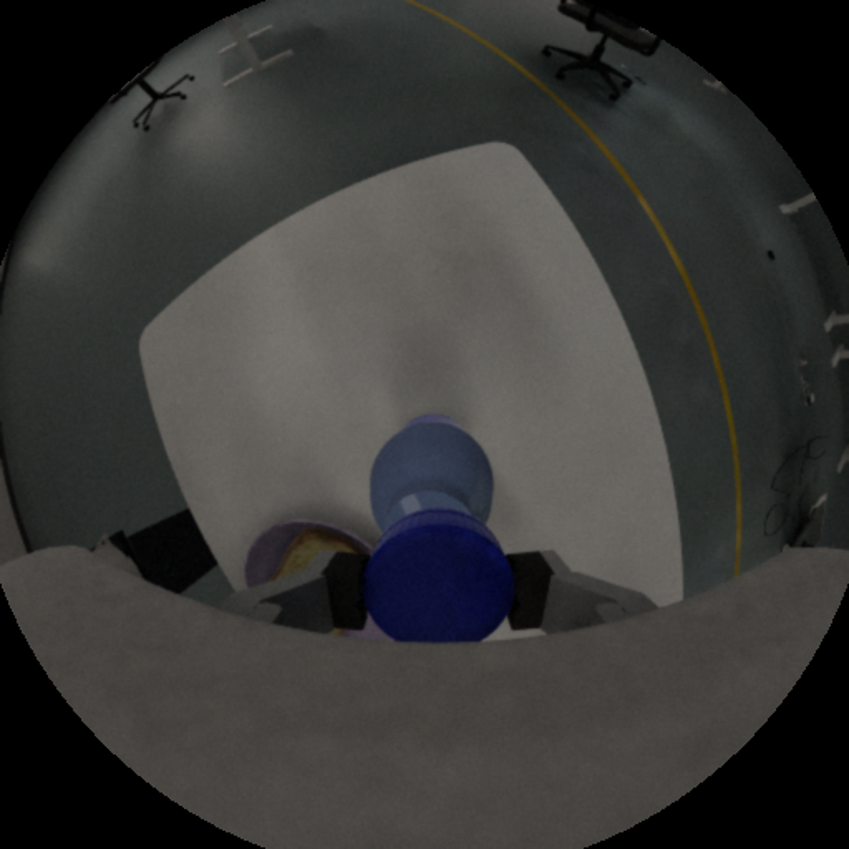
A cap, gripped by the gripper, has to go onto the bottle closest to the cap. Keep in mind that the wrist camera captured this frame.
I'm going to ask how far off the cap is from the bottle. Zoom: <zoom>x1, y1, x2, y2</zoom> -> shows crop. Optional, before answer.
<zoom>330, 430, 560, 660</zoom>
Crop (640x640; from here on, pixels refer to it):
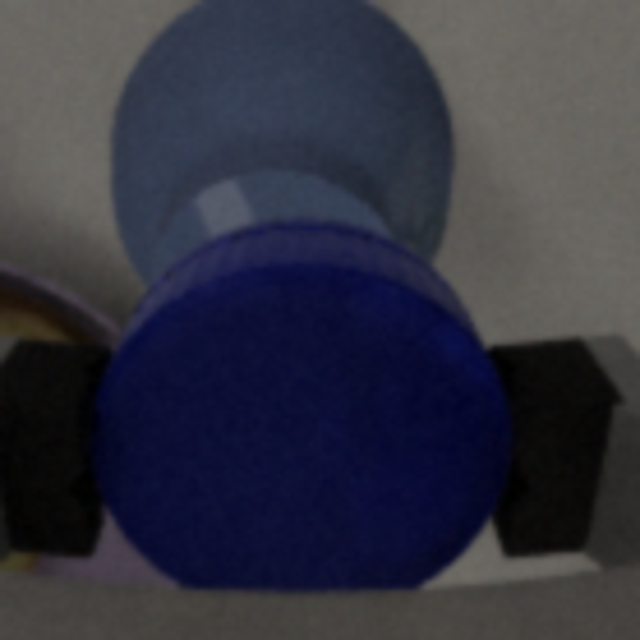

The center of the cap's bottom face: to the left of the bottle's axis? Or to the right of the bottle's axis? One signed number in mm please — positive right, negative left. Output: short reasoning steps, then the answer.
Leading end at (299, 390), bottle at (280, 290)
Gap along the axis ≈ 23.6 mm
Pushed straight on, it lands at (297, 302)
Its miss has a component of 16.7 px right
Scale that way ≈ 7.4 px/mm
Offset = 16.7 / 7.4 = 2.3 mm
Answer: 2.3

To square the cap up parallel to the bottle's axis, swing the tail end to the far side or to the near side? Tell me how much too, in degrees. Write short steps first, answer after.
If it were straight, the cap would be seen about 31° from end-on
It's seen about 23° from end-on
Its tail end leans 31 - 23 = 8° to the near side, so its leading end points to the far side
Answer: far side, 8 deg

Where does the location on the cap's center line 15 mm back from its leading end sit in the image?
(299, 450)

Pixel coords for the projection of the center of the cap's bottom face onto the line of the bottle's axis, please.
(279, 375)

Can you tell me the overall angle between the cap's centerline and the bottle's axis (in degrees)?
8 deg
